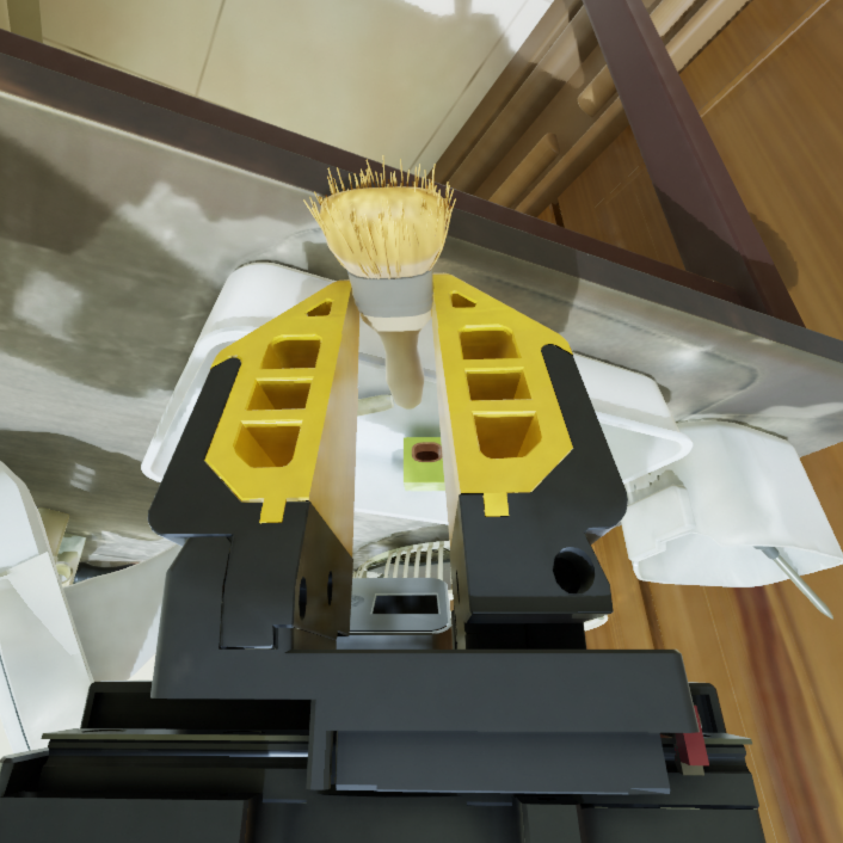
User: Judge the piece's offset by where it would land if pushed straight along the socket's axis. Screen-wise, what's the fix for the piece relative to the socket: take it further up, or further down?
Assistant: Take it further up on the screen.
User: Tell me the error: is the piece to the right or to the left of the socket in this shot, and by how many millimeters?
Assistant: To the left, 7.5 millimeters
